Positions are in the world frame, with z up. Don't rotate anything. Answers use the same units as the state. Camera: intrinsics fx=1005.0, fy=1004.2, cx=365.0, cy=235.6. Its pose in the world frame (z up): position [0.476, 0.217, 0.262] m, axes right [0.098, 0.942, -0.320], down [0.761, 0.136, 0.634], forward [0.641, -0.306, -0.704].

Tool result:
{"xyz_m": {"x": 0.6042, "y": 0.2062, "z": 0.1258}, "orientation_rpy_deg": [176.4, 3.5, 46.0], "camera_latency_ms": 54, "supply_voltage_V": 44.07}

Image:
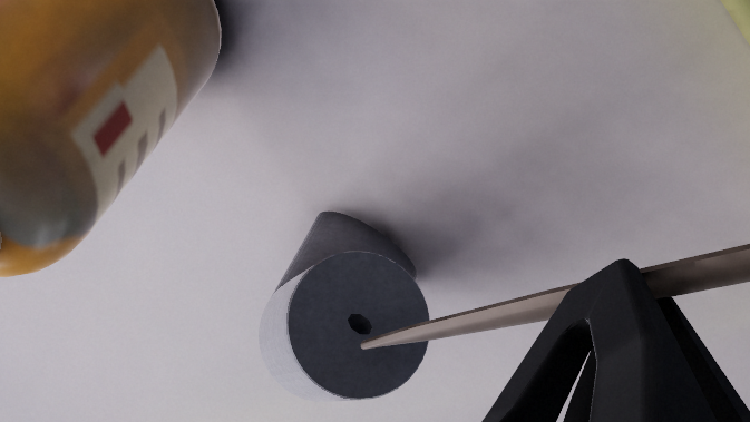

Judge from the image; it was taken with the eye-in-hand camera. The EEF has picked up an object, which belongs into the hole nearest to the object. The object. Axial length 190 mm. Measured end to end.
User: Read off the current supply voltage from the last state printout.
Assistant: 44.07 V
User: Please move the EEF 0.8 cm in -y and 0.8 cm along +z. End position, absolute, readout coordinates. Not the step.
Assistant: {"x": 0.6042, "y": 0.1982, "z": 0.1338}
